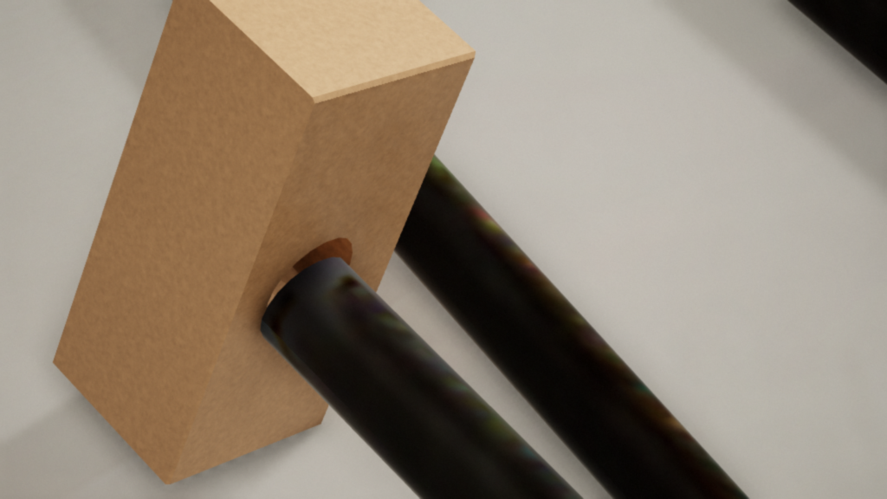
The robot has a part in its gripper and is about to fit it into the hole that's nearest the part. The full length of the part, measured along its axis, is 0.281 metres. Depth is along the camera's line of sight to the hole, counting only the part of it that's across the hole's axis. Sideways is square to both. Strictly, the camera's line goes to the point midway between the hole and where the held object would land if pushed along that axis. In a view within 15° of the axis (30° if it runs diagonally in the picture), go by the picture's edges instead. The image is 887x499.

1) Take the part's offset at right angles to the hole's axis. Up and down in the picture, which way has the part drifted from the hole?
Down
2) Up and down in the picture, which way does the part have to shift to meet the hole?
Up
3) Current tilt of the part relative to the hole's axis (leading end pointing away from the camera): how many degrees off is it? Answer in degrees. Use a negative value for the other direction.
1
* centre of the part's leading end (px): [303, 298]
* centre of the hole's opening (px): [310, 282]
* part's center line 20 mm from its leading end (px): [378, 373]
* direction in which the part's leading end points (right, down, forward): [-0.64, -0.62, 0.45]
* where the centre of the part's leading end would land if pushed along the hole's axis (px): [299, 294]
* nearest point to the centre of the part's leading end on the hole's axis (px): [315, 286]
